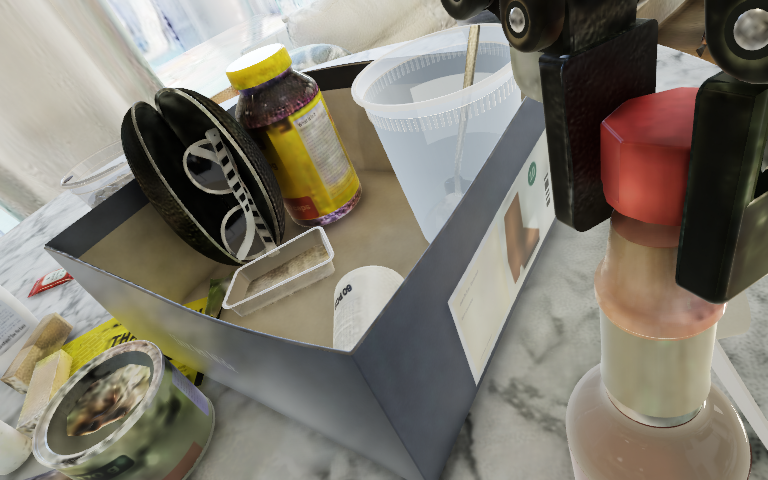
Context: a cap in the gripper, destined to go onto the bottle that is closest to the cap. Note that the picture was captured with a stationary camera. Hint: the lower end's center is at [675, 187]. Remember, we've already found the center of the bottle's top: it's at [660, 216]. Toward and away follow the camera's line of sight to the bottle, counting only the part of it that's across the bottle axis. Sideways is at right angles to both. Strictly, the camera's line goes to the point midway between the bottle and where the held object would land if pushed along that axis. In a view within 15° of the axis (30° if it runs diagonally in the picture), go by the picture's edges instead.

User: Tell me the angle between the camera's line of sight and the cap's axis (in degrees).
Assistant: 58
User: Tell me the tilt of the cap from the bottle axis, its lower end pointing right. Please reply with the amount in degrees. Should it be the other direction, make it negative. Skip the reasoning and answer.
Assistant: -1
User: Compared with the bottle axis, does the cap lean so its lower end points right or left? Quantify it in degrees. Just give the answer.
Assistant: 1° left
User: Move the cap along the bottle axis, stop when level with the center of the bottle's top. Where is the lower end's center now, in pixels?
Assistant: [673, 219]
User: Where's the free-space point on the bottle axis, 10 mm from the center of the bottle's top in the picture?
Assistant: [663, 176]
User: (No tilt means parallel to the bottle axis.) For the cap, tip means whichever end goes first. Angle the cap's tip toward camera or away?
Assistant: away
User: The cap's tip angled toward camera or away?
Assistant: toward
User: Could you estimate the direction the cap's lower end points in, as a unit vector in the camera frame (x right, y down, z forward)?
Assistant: [0.27, 0.79, 0.55]
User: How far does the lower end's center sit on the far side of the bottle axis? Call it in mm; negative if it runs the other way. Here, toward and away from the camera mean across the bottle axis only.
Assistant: -0.6
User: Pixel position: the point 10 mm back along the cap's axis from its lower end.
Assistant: [680, 138]
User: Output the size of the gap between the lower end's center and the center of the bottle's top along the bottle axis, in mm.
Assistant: 7.7
